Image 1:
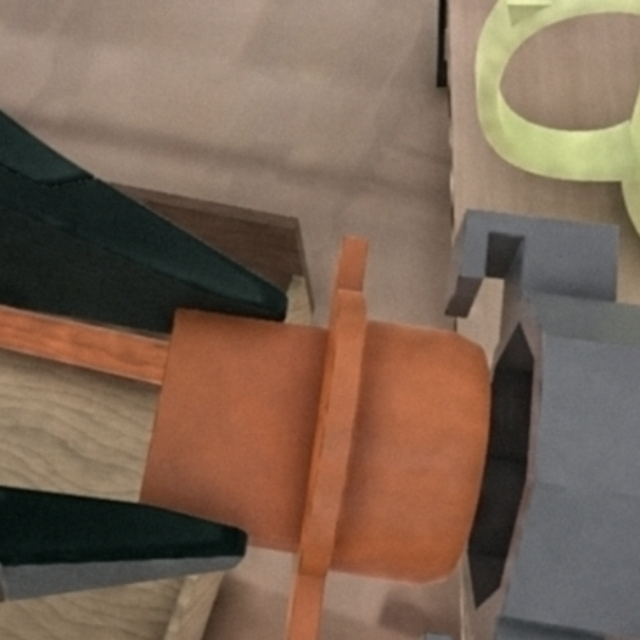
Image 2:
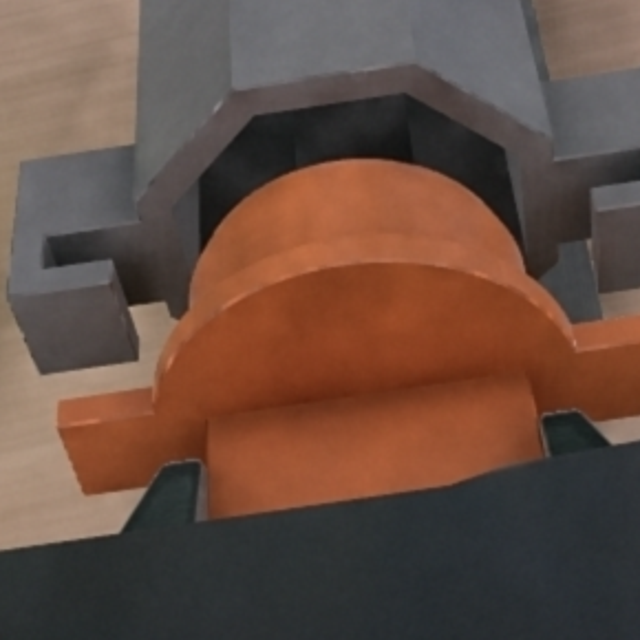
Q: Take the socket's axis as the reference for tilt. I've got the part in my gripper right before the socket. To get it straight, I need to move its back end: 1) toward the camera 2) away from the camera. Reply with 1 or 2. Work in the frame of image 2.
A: 2

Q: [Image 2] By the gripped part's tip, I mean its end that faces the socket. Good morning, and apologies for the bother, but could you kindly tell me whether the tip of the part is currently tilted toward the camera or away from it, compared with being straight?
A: Away

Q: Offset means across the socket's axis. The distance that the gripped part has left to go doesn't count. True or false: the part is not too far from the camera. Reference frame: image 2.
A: False

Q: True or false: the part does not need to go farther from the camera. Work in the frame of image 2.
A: True
